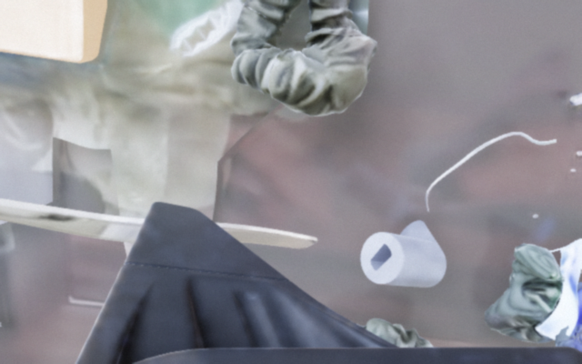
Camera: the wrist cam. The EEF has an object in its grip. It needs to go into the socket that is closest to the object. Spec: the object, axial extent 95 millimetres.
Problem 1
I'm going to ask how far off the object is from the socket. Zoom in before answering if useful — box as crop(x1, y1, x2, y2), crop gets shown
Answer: crop(170, 100, 410, 340)
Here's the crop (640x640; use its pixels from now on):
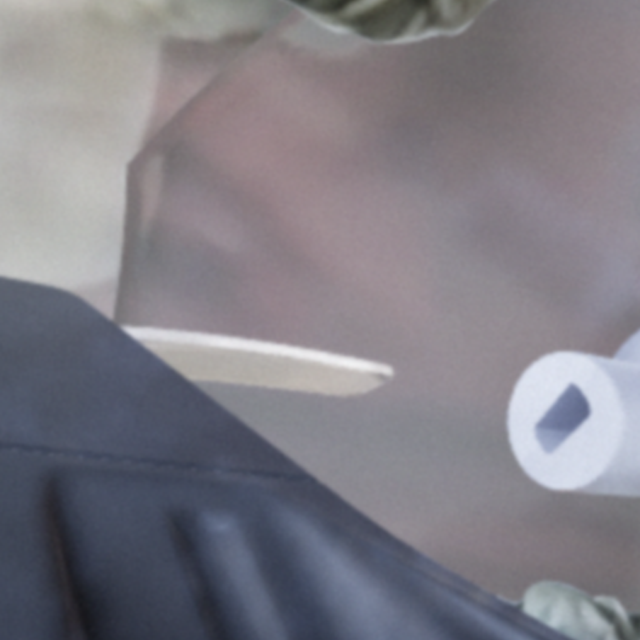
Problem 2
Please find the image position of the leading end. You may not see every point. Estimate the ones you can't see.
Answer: (381, 381)
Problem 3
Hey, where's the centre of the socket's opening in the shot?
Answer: (561, 420)
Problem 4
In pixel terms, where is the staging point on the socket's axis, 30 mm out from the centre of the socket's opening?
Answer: (389, 396)
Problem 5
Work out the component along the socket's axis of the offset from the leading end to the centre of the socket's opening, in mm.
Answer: 25
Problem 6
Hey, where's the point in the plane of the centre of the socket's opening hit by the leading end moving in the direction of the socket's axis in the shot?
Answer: (517, 401)
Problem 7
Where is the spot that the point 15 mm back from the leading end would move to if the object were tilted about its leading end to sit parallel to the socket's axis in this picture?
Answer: (279, 366)
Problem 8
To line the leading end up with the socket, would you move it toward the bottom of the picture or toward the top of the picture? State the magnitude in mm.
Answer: 2 mm down
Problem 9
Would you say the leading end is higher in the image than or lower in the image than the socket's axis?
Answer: higher
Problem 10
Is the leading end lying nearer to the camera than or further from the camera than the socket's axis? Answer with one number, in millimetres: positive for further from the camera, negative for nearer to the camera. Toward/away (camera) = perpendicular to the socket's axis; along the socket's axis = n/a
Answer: 7
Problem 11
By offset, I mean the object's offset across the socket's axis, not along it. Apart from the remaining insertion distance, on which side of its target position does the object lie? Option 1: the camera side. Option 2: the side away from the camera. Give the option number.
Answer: 2
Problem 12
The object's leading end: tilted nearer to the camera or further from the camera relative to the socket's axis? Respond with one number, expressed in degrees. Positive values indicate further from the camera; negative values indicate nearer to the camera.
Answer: 0
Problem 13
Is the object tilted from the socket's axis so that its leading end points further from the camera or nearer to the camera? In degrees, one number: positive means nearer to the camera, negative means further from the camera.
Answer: 0
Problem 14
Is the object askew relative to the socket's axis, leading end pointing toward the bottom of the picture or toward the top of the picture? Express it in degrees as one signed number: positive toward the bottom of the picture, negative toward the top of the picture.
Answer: -1
